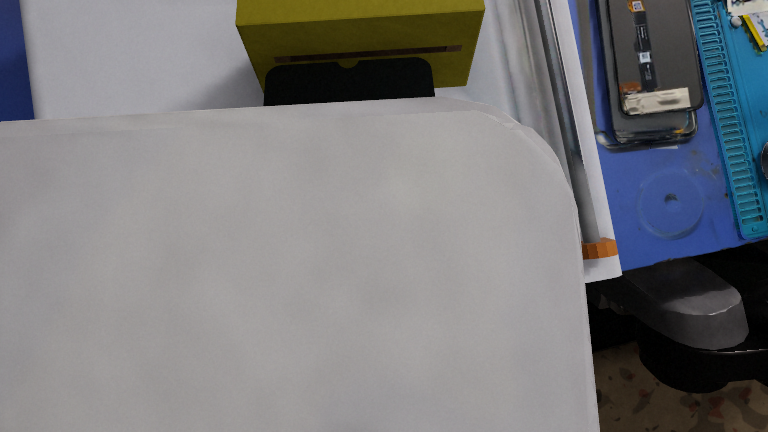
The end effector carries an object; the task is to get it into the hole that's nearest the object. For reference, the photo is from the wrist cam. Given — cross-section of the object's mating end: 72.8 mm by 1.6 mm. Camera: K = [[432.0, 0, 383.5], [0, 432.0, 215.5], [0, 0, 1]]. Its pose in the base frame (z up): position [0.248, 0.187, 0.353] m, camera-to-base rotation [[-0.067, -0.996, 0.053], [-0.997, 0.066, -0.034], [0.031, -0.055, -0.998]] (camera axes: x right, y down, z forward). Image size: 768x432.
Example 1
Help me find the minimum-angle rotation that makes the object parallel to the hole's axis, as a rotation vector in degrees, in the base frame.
[0, -1, 1]

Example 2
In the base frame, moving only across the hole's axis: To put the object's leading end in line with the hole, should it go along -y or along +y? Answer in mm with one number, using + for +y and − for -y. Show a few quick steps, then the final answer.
Move right ≈ 9.6 mm, along [0.00, -1.00, 0.00]
Move farther from the camera ≈ 8.9 mm, along [-0.34, 0.00, -0.94]
y: 9.6 × -1.0 + 8.9 × 0.0 = -9.6 mm
Final answer: -9.6

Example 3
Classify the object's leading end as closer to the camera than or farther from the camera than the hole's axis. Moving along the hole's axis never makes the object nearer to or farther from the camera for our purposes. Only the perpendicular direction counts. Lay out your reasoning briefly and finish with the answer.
Leading end at (348, 62), hole at (368, 54)
Gap along the axis ≈ 12.6 mm
Pushed straight in, it lands at (346, 40)
Its miss has a component of 14.4 px closer to the camera
Scale that way ≈ 1.61 px/mm
Offset = 14.4 / 1.61 = 8.9 mm
Final answer: closer

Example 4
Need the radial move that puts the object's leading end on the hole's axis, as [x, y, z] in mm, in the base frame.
[-3.0, -9.6, -8.4]

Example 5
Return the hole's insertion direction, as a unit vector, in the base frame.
[0.94, 0.00, -0.34]

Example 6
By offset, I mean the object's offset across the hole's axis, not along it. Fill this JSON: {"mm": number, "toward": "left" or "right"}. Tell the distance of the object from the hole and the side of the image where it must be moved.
{"mm": 9.6, "toward": "right"}

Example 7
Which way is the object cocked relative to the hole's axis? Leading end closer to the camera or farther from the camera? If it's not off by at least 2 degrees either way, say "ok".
ok

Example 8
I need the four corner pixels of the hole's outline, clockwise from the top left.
(289, 56), (446, 46), (445, 51), (290, 61)

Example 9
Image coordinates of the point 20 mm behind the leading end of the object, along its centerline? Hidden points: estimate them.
(349, 98)

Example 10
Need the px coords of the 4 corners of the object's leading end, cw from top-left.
(272, 65), (423, 56), (422, 59), (273, 68)

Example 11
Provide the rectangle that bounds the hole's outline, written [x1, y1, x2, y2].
[289, 46, 446, 61]

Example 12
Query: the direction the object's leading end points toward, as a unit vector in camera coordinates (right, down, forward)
[-0.06, -0.91, 0.41]

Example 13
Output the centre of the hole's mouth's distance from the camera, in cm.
22.0 cm

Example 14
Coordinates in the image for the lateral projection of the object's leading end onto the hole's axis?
(370, 75)

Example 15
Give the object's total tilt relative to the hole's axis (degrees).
1 degree
